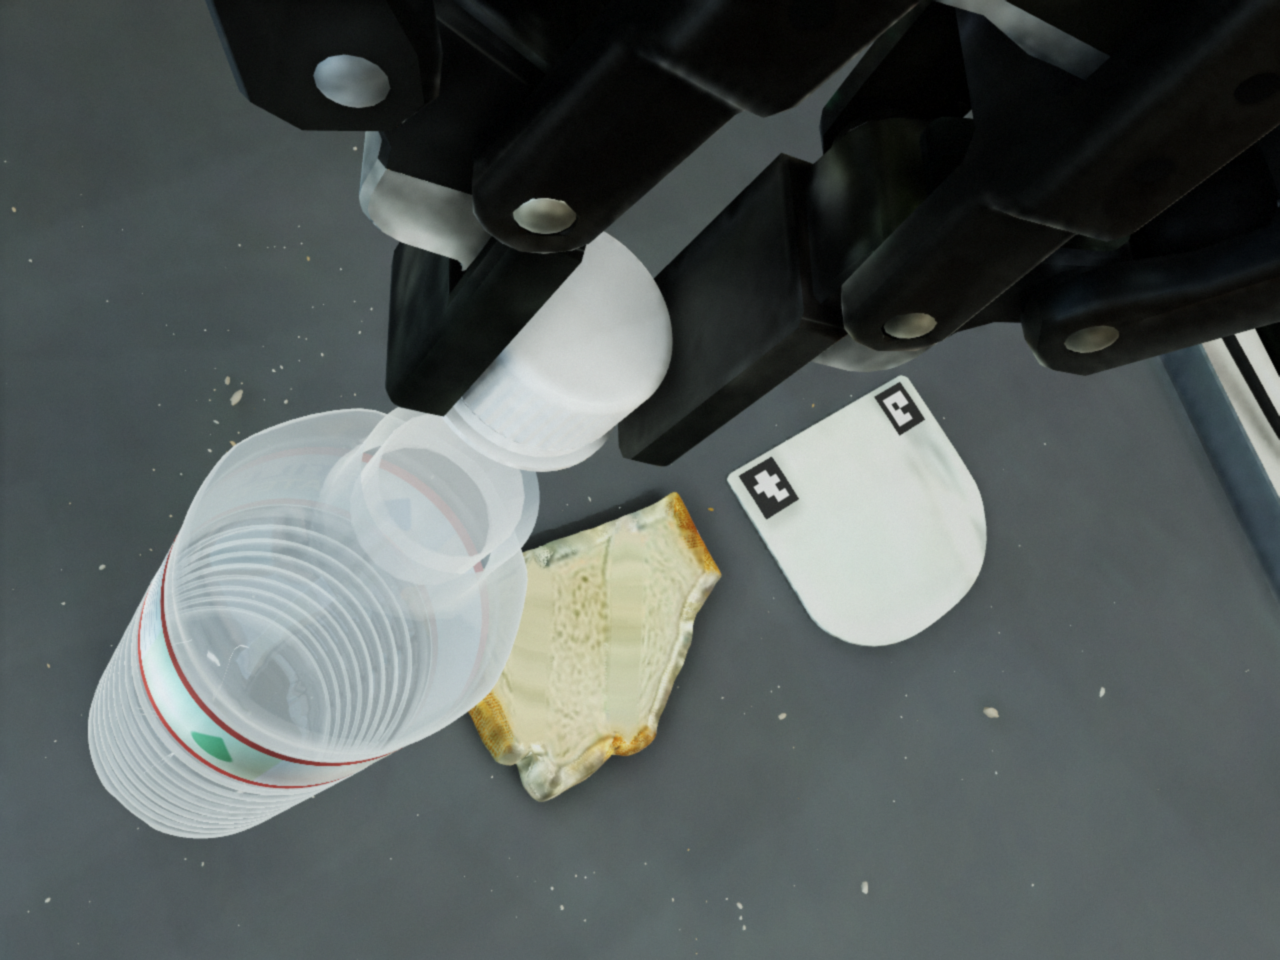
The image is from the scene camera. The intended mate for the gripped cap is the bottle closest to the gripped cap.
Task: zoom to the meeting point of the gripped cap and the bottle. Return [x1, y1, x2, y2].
[260, 160, 720, 620]
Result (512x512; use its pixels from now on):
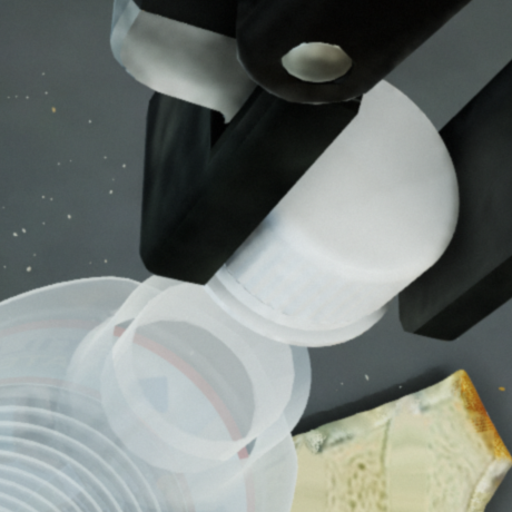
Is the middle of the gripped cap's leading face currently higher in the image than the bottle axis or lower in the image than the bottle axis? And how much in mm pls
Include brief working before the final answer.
Leading end at [290, 234], bottle at [215, 360]
Gap along the axis ≈ 27.8 mm
Pushed straight on, it lands at [203, 326]
Its miss has a component of 30.7 px toward the top of the picture
Scale that way ≈ 7.12 px/mm
Offset = 30.7 / 7.12 = 4.3 mm
=> Higher, 4.3 mm
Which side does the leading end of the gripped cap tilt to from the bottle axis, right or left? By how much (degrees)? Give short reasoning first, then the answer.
Leading end at [290, 234]
10 mm back along its center line: [330, 193]
If it were straight, that would be at [328, 194]
The difference has a component of 2.1 px right
At about 8.91 px/mm, that's 2.1 / 8.91 = 0.2 mm
Its top leans asin(0.2 / 10) = 1° that way, so its leading end points left
=> Left, 1 degree
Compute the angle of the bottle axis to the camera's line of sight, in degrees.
30 degrees
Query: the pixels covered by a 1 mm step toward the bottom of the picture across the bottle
7.2
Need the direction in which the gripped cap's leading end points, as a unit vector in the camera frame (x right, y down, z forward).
[-0.50, 0.36, 0.79]
